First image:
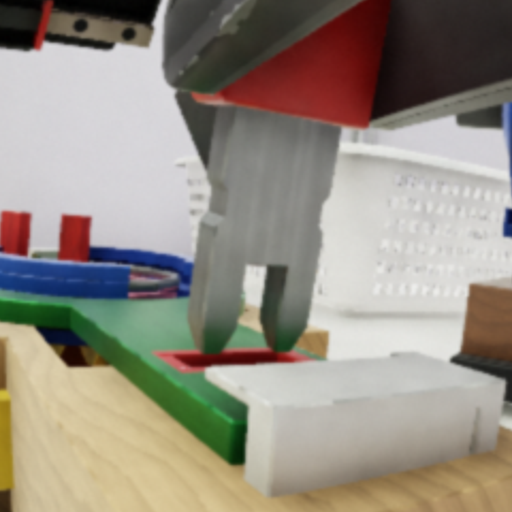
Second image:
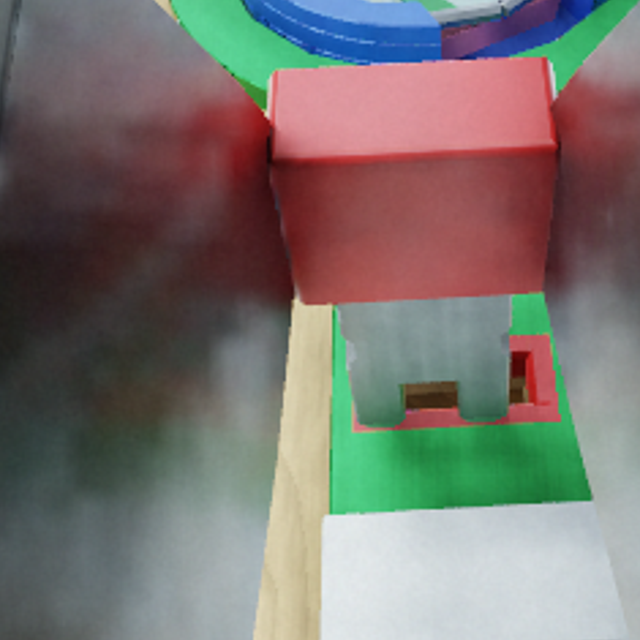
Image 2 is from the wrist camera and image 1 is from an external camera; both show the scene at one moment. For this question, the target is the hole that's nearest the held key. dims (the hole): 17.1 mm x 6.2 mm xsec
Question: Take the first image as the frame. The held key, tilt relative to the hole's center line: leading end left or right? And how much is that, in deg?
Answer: 4° left
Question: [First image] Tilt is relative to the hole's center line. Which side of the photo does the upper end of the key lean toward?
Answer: The right.
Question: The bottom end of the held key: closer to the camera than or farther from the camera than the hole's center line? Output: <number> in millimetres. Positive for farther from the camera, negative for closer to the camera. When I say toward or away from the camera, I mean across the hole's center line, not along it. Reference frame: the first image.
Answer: -7
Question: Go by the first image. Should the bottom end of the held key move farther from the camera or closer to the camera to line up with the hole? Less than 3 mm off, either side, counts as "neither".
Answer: farther
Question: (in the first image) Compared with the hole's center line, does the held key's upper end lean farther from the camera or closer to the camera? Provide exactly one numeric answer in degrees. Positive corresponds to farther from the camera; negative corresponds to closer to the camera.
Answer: -6
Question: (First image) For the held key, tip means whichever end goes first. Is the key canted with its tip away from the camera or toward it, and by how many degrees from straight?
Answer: Tip away from the camera, 6°
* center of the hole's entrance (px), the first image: [238, 358]
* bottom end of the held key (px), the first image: [244, 351]
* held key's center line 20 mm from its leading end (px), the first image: [267, 202]
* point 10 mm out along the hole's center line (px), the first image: [244, 289]
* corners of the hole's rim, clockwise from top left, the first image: [174, 355], [278, 351], [301, 361], [192, 366]
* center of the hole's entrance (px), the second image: [453, 381]
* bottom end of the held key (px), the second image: [432, 415]
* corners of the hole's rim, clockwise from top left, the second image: [376, 362], [527, 354], [533, 401], [377, 410]
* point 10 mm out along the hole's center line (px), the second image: [451, 328]
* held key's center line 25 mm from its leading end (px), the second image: [424, 294]
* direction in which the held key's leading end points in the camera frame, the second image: [0.02, 0.58, 0.81]
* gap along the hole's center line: 3 mm
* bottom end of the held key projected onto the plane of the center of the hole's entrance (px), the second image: [433, 428]
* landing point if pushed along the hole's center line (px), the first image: [243, 369]
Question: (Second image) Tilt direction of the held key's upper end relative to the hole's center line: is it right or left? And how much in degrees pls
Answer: 0°
